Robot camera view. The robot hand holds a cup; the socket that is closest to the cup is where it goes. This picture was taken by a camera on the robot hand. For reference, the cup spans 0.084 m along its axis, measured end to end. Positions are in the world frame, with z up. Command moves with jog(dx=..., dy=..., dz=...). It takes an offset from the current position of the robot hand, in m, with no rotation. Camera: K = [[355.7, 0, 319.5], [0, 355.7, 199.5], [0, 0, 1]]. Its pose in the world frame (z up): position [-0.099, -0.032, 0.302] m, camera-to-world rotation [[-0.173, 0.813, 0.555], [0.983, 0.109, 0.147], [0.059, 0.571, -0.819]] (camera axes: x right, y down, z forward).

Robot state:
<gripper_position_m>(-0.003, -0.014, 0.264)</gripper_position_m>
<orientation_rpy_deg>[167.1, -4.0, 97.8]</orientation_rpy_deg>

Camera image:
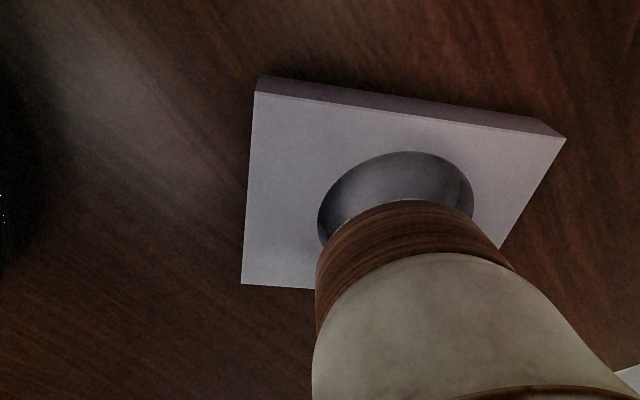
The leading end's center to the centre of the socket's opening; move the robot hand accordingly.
jog(dx=-0.005, dy=0.003, dz=-0.024)
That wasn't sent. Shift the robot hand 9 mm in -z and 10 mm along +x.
jog(dx=0.010, dy=0.000, dz=-0.009)
